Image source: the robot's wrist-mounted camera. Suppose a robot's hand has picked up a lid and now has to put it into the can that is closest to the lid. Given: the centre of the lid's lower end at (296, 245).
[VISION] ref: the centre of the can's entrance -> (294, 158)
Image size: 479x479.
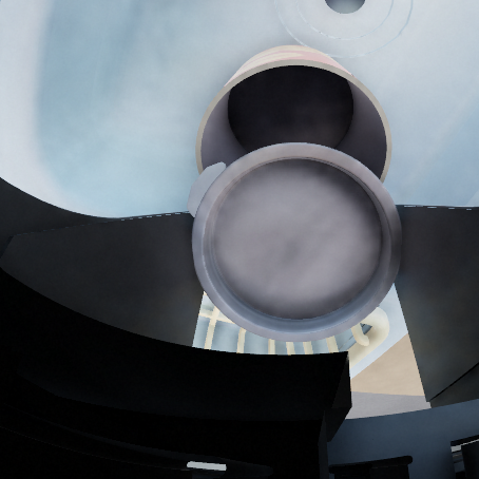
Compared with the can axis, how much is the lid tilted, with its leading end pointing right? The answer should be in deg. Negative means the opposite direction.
0
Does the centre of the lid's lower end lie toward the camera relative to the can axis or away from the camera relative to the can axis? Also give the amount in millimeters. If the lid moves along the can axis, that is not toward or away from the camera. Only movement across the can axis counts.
Away, 25.2 mm
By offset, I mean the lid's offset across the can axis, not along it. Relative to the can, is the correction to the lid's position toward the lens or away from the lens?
Toward the lens
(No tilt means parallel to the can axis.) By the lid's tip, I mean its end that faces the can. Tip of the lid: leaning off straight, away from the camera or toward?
Away
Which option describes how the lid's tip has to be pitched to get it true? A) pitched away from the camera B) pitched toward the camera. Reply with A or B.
B
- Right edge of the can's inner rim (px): (386, 155)
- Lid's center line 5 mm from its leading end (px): (297, 250)
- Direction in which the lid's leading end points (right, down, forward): [-0.08, -0.34, 0.94]
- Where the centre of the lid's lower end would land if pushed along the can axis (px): (295, 222)
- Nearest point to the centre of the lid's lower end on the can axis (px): (295, 177)
